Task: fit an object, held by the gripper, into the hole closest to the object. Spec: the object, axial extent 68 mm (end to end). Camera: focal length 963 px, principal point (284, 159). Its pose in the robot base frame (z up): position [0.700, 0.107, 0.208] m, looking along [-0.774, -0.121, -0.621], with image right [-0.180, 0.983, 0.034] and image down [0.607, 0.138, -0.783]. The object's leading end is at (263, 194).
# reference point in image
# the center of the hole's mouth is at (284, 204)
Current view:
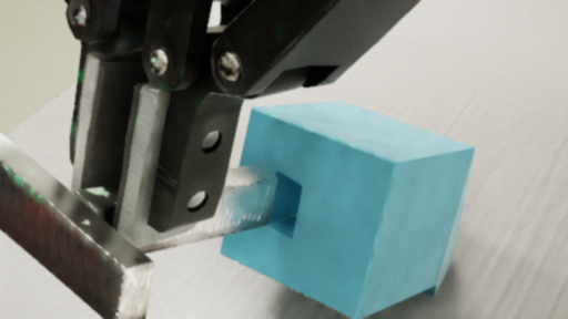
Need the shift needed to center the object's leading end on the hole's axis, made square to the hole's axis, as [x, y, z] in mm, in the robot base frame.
[2.3, 1.7, -2.5]
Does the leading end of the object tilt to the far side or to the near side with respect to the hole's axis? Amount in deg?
6° to the near side
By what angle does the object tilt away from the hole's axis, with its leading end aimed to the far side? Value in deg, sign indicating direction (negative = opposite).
-6
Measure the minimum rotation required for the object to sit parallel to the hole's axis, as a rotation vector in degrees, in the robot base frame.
[-3, -1, 5]
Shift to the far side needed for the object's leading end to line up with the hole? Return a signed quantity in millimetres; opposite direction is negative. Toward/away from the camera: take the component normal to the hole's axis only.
-0.5
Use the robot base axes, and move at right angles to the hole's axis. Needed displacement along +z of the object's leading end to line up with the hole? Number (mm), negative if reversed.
-2.5
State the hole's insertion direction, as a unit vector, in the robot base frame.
[-0.79, 0.45, -0.42]
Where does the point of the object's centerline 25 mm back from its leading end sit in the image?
(194, 206)
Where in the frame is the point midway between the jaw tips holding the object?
(134, 218)
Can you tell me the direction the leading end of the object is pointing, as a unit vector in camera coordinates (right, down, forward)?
[0.65, -0.09, 0.75]
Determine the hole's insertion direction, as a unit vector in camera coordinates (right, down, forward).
[0.57, -0.09, 0.82]
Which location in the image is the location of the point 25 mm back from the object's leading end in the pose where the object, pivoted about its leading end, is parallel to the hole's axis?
(202, 206)
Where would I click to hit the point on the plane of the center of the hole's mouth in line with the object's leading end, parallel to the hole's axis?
(279, 190)
